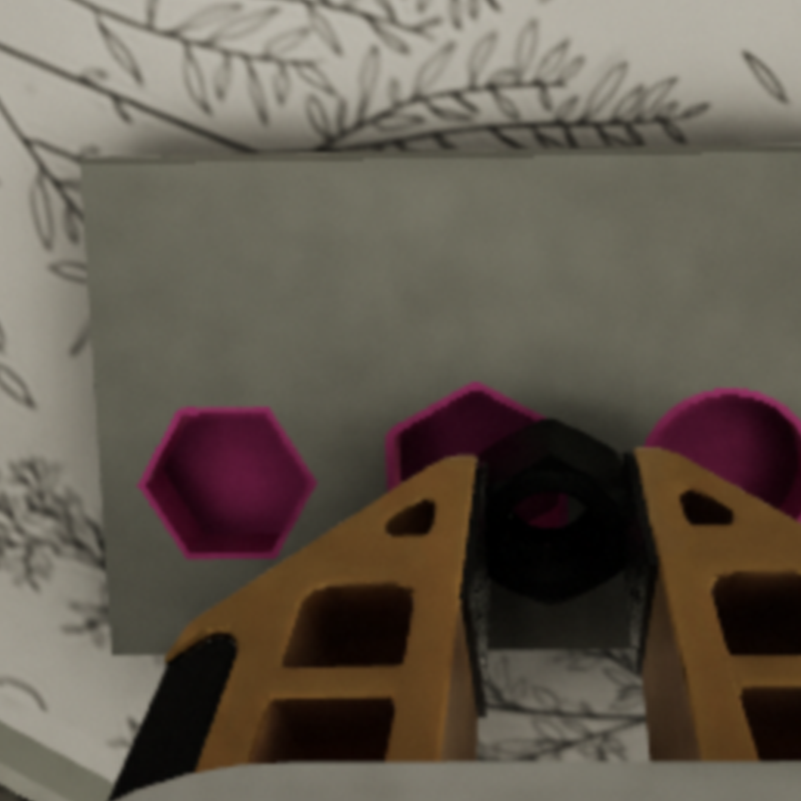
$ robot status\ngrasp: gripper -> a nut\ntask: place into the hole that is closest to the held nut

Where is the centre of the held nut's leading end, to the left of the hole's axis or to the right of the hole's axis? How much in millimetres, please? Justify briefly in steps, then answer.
Leading end at (548, 487), hole at (477, 480)
Gap along the axis ≈ 3.3 mm
Pushed straight in, it lands at (547, 478)
Its miss has a component of 70.3 px to the right
Scale that way ≈ 7.93 px/mm
Offset = 70.3 / 7.93 = 8.9 mm
Answer: right, 8.9 mm

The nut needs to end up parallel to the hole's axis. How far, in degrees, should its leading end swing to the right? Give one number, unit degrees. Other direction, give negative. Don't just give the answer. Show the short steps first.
Leading end at (548, 487)
10 mm back along its center line: (550, 533)
If it were straight, that would be at (551, 518)
The difference has a component of 0.1 px to the right
At about 8.83 px/mm, that's 0.1 / 8.83 = 0.0 mm
Its rear end leans asin(0.0 / 10) = 0° that way
Answer: 0

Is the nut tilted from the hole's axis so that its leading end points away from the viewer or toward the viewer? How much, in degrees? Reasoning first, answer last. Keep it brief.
If it were straight, the nut would be seen about 20° from end-on
It's seen about 31° from end-on
Its rear end leans 31 - 20 = 11° away from the viewer, so its leading end points toward the viewer
Answer: toward, 11 deg

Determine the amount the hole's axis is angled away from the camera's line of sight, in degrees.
20 deg

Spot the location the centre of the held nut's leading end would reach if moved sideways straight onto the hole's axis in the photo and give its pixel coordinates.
(476, 489)
